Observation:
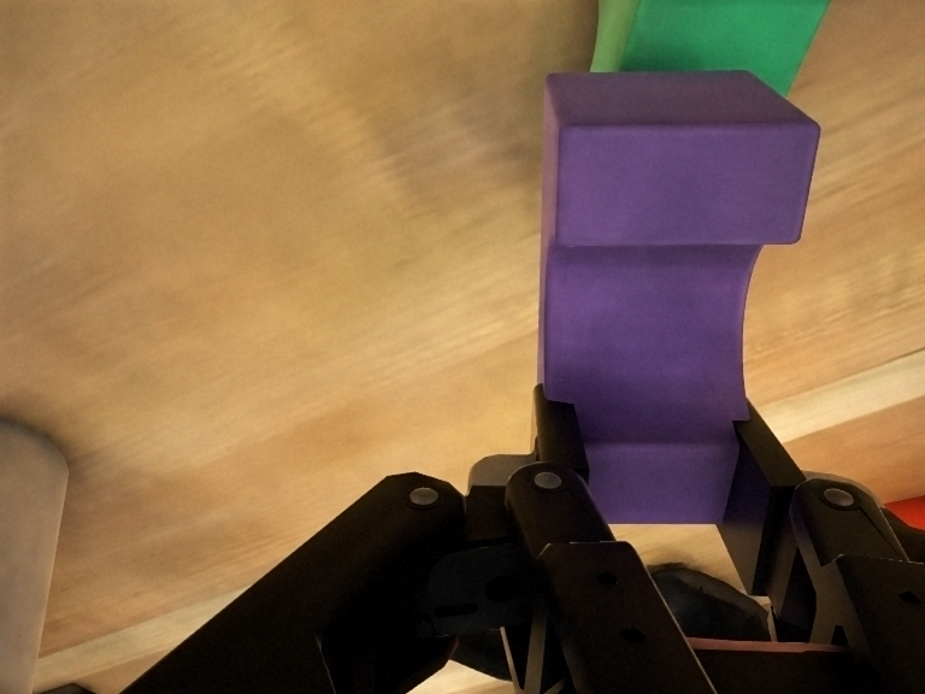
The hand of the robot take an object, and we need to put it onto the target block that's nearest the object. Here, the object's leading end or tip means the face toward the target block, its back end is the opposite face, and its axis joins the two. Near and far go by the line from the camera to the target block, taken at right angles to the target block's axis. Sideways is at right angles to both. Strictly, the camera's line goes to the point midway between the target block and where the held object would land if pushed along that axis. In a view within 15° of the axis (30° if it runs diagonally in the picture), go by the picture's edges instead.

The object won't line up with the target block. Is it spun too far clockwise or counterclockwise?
It's spun 10° too far counterclockwise.

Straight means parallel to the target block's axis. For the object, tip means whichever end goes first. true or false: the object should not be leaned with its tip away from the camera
true

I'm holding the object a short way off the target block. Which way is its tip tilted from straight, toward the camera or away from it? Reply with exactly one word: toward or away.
away

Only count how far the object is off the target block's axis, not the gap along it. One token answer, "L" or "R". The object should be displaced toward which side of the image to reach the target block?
R

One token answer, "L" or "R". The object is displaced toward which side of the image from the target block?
L

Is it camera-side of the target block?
No.
